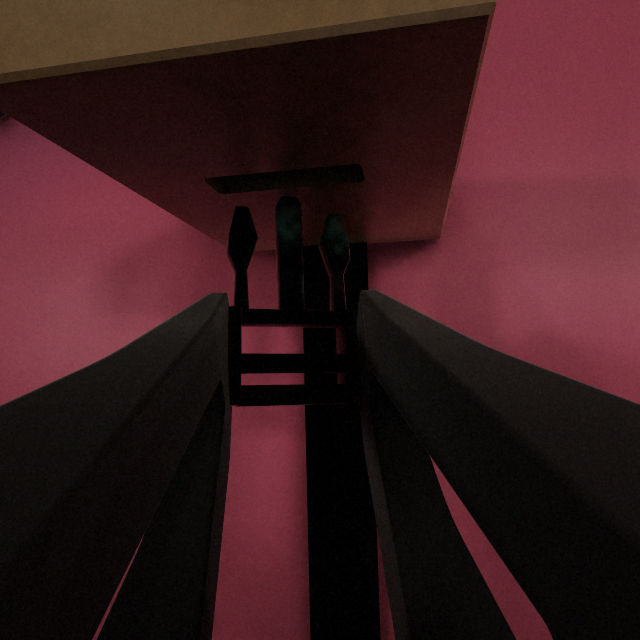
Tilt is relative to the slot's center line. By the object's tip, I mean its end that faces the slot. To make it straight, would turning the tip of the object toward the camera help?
Yes
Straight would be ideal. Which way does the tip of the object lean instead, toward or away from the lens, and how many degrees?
Away from the lens, 6.8°
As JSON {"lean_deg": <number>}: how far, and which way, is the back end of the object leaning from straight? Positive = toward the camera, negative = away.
{"lean_deg": 6.8}
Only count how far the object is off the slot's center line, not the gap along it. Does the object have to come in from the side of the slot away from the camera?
Yes
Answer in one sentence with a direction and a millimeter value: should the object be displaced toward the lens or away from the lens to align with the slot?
It should be displaced 7 mm toward the lens.
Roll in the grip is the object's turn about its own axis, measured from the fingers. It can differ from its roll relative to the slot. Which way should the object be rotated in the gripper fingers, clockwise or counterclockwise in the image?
Counterclockwise
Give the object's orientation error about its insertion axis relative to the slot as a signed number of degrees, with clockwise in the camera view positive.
26.3°
